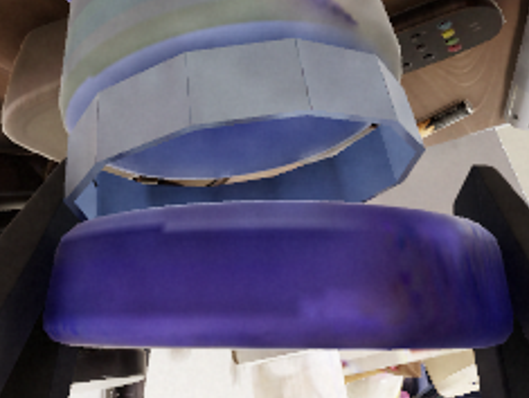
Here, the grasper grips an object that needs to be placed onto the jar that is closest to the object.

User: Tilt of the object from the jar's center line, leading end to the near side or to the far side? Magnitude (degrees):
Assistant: 7° to the near side
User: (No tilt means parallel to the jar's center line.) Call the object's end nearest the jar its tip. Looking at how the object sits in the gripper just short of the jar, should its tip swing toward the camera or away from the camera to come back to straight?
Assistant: Its tip should swing 7° away from the camera.
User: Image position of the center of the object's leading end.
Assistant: (278, 231)
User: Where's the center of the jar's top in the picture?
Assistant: (250, 191)
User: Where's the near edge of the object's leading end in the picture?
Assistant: (271, 193)
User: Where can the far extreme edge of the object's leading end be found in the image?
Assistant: (281, 251)
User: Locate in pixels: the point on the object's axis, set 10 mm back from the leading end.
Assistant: (278, 312)
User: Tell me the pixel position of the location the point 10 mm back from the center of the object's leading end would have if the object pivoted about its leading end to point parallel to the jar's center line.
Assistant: (291, 310)
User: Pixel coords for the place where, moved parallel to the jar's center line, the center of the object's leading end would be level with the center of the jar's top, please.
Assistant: (271, 187)
